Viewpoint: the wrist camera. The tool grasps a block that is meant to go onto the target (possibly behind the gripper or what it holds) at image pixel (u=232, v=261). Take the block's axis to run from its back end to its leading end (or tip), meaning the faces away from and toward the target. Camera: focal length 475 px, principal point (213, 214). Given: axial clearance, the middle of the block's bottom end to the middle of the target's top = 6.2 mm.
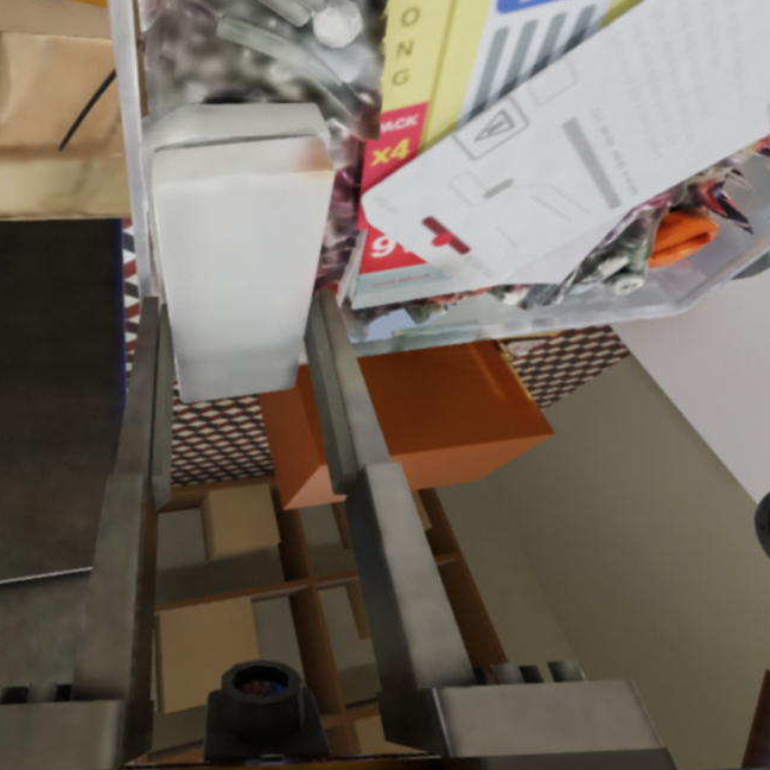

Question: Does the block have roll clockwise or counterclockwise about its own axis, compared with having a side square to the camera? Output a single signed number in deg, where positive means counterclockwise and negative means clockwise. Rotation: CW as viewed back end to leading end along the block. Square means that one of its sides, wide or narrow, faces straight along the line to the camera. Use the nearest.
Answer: -9
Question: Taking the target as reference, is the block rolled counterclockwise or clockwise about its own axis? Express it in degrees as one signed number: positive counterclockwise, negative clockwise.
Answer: 1
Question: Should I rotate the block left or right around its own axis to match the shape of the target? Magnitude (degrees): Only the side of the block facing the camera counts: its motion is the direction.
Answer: Right, 1 degree
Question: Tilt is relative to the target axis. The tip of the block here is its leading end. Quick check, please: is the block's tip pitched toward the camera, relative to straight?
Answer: No
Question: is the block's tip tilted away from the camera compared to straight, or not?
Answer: yes
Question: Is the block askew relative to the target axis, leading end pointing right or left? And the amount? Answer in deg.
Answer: Right, 1 degree
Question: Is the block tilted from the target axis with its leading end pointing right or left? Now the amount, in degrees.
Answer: Right, 1 degree
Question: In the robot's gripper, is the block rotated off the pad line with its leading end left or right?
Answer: Left
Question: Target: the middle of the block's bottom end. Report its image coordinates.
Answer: (236, 279)
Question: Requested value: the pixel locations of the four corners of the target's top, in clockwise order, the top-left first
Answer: (136, 143), (336, 125), (289, 331), (165, 349)
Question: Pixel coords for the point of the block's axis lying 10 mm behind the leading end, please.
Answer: (243, 310)
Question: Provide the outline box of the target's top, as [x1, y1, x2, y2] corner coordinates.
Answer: [136, 125, 336, 349]
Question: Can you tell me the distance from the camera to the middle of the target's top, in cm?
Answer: 12.8 cm
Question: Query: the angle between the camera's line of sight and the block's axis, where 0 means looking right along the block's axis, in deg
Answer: 51 degrees
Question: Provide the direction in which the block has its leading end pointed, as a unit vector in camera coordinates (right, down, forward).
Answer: [-0.13, -0.66, 0.74]
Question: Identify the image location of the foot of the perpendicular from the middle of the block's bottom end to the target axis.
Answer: (236, 279)
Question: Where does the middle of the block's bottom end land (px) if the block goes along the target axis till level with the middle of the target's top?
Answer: (232, 261)
